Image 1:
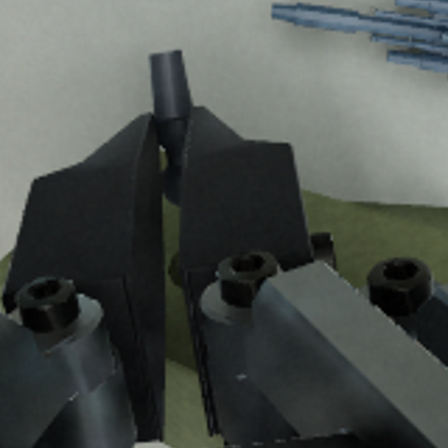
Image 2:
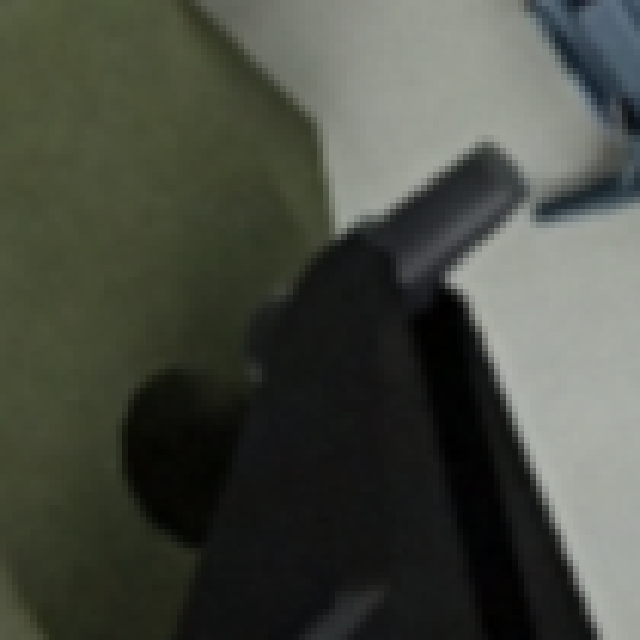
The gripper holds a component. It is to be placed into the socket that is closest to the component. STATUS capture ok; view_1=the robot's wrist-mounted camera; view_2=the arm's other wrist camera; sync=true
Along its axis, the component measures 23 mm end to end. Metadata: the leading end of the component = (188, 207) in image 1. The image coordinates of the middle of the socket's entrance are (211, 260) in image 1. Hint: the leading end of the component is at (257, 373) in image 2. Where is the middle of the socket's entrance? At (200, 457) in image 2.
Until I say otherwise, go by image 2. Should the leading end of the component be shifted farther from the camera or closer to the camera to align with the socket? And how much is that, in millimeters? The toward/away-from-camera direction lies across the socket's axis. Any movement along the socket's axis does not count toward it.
Closer, 1.5 mm
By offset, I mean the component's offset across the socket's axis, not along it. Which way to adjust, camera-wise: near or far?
Near.
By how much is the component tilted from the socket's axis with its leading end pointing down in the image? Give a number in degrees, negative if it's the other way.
13.7
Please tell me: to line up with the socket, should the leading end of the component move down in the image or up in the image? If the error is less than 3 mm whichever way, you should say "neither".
Down
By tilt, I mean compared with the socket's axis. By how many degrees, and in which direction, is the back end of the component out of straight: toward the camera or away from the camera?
21.1°, away from the camera
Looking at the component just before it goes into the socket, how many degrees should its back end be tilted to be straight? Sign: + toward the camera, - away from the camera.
+21.1°
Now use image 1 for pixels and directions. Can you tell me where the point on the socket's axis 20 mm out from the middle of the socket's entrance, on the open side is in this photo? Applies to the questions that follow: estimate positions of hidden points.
(169, 151)
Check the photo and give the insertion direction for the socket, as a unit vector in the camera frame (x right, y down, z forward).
[0.32, 0.76, 0.57]
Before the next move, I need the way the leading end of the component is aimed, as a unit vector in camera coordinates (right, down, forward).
[0.15, 0.96, 0.22]
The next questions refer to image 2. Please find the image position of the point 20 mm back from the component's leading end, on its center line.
(471, 200)
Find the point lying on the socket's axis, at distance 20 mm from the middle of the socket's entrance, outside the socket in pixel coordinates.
(379, 386)
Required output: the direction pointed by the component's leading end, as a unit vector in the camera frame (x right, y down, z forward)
[-0.71, 0.65, 0.27]
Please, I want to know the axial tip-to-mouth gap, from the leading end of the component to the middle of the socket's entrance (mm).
7.5 mm
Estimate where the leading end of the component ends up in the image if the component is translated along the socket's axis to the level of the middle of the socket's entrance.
(195, 400)
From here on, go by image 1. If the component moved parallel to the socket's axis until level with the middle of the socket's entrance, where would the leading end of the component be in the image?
(202, 245)
